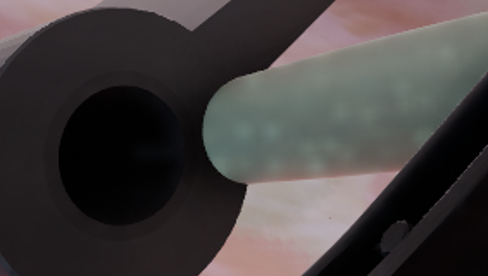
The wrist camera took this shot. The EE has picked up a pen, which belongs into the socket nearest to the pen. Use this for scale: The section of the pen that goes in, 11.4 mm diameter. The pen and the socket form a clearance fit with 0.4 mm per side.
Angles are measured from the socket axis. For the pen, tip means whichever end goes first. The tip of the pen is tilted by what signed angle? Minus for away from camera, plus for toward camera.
+3°
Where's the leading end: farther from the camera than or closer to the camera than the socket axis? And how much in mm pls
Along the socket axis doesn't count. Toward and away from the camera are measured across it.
farther, 10 mm
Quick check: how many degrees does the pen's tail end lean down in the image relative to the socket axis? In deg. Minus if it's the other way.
1
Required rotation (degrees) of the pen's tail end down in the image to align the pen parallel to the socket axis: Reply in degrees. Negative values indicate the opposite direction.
-1
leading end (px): (239, 131)
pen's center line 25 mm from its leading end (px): (422, 98)
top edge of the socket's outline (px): (115, 86)
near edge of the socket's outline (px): (58, 167)
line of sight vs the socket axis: 29 degrees
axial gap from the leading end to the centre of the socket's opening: 4 mm
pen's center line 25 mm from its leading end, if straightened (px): (411, 95)
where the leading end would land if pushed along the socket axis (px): (215, 136)
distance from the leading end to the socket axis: 10 mm
